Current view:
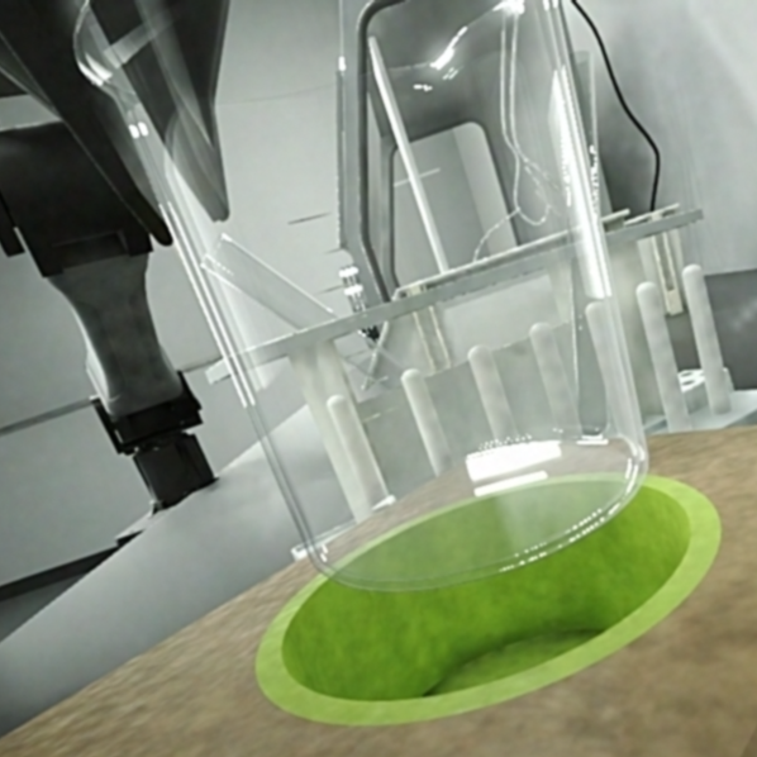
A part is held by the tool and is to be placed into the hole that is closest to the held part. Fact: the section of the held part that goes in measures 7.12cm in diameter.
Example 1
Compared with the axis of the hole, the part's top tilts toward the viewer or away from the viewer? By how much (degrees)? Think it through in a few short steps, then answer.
If it were straight, the part would be seen about 72° from end-on
It's seen about 69° from end-on
Its top leans 72 - 69 = 3° toward the viewer, so its leading end points away from the viewer
=> 3° toward
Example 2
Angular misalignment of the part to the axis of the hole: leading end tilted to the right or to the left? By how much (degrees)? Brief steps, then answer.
Leading end at [478, 503]
50 mm back along its center line: [403, 260]
If it were straight, that would be at [395, 263]
The difference has a component of 7.8 px to the right
At about 5.39 px/mm, that's 7.8 / 5.39 = 1.4 mm
Its top leans asin(1.4 / 50) = 2° that way, so its leading end points to the left
=> 2° left
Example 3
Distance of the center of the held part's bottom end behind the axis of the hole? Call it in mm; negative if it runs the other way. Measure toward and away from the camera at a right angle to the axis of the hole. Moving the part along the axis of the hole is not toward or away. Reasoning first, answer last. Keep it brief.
Leading end at [478, 503], hole at [479, 564]
Gap along the axis ≈ 3.9 mm
Pushed straight in, it lands at [483, 520]
Its miss has a component of 39.4 px away from the viewer
Scale that way ≈ 1.83 px/mm
Offset = 39.4 / 1.83 = 21.5 mm
=> +21.5
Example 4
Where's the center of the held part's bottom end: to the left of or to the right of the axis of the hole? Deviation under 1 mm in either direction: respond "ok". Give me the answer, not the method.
Right
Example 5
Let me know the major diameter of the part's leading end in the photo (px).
341
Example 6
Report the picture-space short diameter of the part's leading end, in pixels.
128
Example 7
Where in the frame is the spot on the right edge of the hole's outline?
[672, 496]
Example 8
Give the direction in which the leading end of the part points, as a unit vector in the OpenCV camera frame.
[0.28, 0.90, 0.34]
